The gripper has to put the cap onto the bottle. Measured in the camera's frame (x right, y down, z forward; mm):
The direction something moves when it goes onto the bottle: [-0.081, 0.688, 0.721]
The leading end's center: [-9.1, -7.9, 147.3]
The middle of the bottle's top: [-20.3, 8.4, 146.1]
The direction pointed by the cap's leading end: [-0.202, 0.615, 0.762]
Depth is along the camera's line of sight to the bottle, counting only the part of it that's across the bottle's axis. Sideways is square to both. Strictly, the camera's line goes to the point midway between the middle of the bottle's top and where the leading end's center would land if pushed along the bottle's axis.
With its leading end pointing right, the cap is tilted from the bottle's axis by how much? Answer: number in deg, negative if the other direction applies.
-6.7

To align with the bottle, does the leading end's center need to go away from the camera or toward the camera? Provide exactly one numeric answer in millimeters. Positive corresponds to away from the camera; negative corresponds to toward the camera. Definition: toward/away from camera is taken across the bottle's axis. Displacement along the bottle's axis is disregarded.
-12

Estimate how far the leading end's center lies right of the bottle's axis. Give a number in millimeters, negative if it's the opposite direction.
11

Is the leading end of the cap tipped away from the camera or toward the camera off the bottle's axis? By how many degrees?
5.1° away
